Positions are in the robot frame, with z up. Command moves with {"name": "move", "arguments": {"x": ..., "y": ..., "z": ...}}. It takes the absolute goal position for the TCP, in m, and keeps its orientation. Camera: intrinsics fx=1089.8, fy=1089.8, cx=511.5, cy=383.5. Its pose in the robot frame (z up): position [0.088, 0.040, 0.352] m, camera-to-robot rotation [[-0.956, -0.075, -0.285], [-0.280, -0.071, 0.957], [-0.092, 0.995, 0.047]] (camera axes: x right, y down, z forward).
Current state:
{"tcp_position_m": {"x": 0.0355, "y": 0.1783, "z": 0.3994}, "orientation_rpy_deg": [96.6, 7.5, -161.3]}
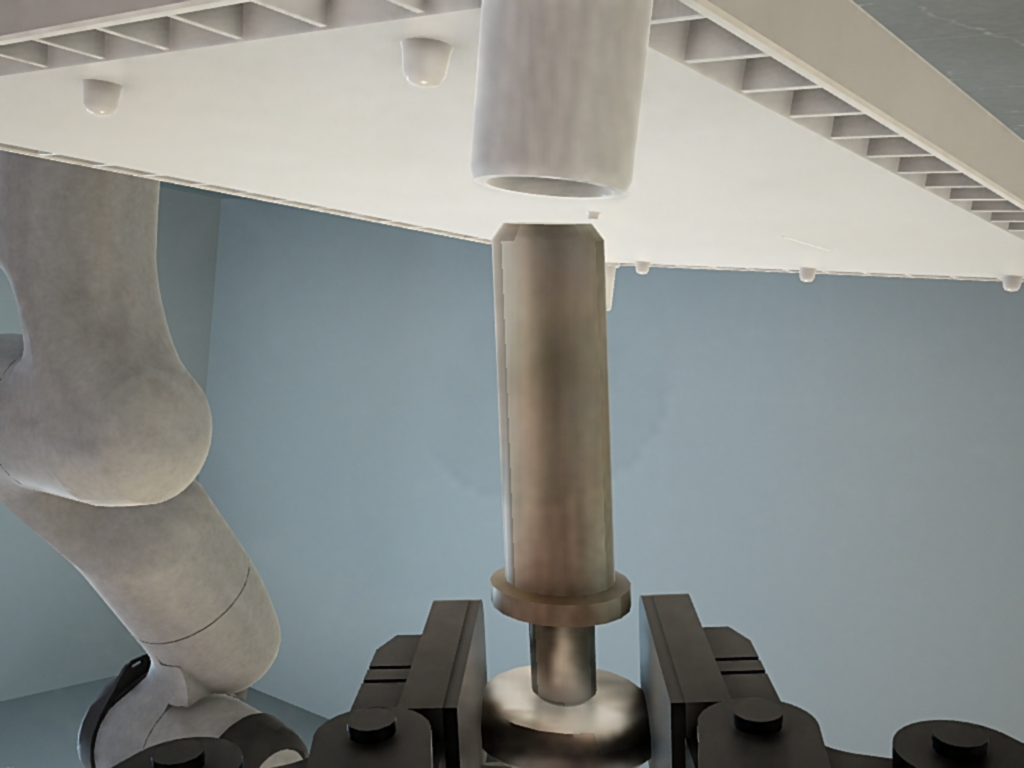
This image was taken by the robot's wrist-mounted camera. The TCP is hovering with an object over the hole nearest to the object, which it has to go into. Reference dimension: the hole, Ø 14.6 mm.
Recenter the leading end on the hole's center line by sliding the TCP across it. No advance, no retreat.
{"name": "move", "arguments": {"x": 0.0350, "y": 0.1800, "z": 0.3994}}
